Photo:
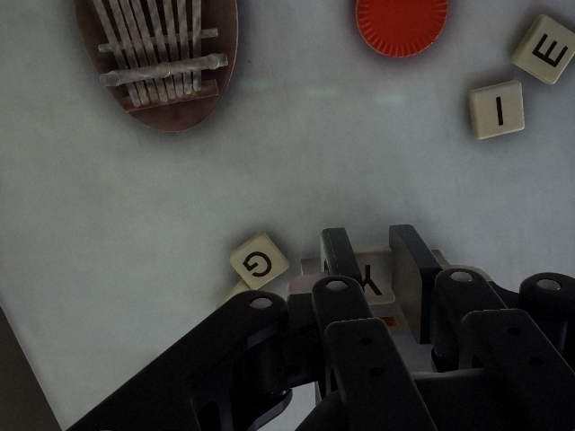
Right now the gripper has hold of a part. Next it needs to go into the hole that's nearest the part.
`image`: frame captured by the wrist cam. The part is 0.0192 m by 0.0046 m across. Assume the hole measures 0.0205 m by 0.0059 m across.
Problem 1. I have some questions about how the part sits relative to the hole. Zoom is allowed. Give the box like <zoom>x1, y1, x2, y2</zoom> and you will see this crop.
<zoom>270, 240, 420, 390</zoom>
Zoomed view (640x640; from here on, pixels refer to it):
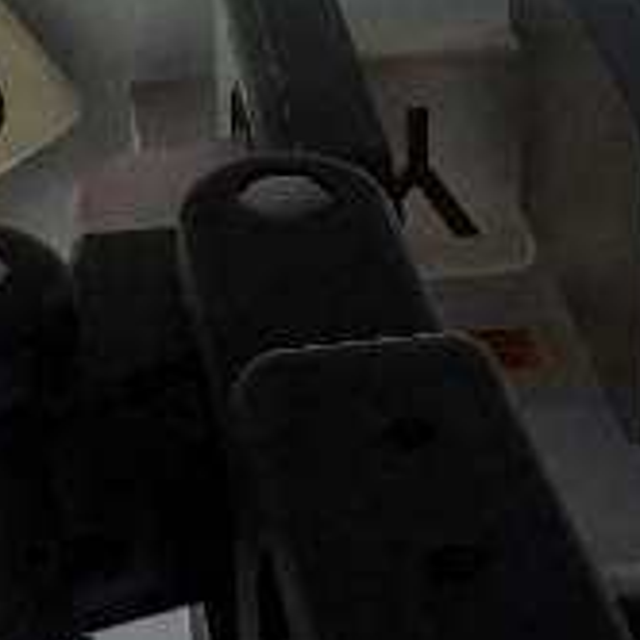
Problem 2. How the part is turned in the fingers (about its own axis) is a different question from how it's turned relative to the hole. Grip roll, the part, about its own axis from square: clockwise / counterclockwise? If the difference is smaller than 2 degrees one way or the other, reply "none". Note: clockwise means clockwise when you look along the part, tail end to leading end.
none
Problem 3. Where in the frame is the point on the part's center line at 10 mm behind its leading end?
(407, 153)
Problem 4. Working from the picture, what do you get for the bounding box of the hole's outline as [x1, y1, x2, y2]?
[265, 326, 544, 385]
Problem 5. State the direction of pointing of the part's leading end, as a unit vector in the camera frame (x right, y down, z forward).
[0.04, 0.93, 0.36]
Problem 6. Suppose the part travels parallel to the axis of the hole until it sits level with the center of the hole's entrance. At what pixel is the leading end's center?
(407, 338)
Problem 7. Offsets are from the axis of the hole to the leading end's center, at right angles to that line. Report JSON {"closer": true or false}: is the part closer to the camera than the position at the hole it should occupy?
{"closer": false}
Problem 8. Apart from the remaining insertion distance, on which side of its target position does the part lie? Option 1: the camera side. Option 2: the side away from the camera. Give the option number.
2
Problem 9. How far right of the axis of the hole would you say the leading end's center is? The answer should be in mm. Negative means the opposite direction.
0.4
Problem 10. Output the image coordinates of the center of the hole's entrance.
(403, 355)
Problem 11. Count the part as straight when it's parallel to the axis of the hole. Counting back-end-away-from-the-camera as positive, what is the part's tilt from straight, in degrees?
-2 degrees
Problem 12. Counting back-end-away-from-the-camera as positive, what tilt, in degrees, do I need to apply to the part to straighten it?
2 degrees
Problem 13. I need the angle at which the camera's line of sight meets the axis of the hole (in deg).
59
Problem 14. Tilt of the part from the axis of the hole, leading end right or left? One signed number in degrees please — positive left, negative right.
1
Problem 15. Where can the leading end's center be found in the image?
(406, 269)
